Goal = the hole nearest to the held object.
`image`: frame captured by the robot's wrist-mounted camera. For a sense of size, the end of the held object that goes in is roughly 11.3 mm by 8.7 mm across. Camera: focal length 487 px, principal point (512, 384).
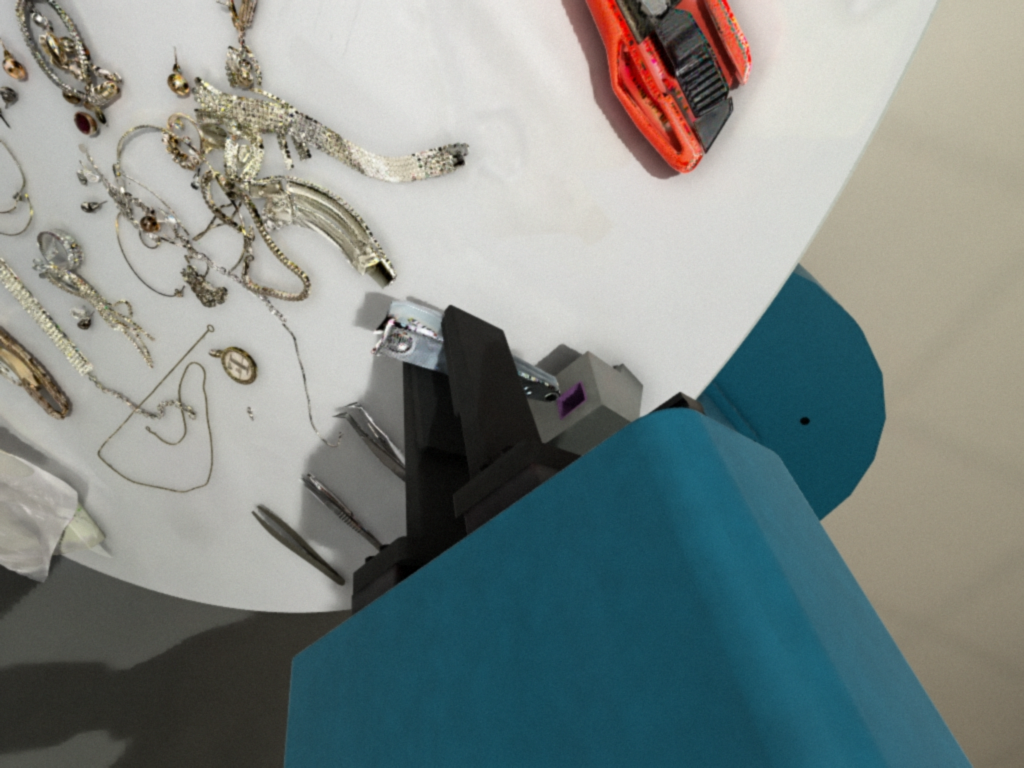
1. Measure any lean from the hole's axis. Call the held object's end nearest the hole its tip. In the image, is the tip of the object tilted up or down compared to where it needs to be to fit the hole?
up
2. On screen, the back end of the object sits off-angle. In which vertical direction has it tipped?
Down
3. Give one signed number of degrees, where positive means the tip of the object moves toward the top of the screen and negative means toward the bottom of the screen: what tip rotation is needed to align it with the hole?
-6
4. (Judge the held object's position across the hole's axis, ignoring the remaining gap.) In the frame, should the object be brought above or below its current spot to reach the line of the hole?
Above
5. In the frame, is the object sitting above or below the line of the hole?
Below
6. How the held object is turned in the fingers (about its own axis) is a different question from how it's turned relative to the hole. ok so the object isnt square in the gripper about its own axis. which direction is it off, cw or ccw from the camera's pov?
cw
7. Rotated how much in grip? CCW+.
-5°
